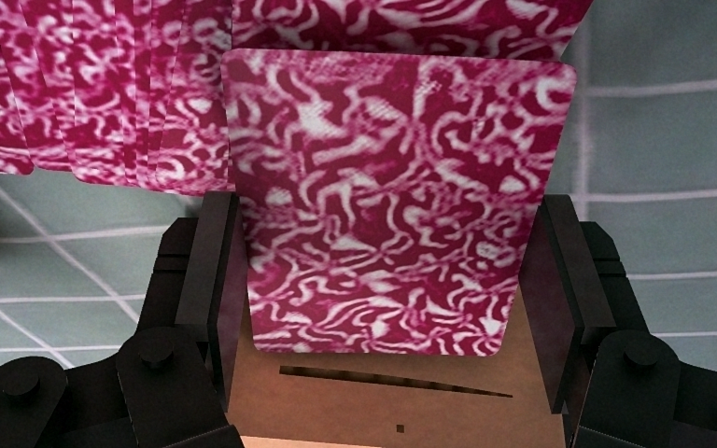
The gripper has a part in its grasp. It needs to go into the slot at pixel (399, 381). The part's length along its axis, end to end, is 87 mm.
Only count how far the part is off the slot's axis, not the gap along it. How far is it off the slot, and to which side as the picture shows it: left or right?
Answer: 7.3 mm to the left

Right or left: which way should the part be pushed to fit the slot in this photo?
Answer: It should be pushed to the right.

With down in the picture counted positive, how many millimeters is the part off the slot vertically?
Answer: -4.1 mm

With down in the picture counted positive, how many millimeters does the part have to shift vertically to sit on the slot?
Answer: 4.1 mm

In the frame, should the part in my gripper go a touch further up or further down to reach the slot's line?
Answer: down

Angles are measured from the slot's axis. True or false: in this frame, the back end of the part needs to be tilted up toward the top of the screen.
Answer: False

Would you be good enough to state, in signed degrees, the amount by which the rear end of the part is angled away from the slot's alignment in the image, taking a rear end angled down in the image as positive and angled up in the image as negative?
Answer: -11°

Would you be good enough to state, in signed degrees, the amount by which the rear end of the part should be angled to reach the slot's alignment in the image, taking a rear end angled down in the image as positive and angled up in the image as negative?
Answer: +11°

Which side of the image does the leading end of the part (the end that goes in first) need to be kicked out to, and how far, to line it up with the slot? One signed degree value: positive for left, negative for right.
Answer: 13°

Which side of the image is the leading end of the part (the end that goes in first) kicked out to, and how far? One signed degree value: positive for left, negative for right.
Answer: -13°

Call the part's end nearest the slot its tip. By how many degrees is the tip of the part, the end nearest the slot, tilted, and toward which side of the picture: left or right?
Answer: 13° to the right
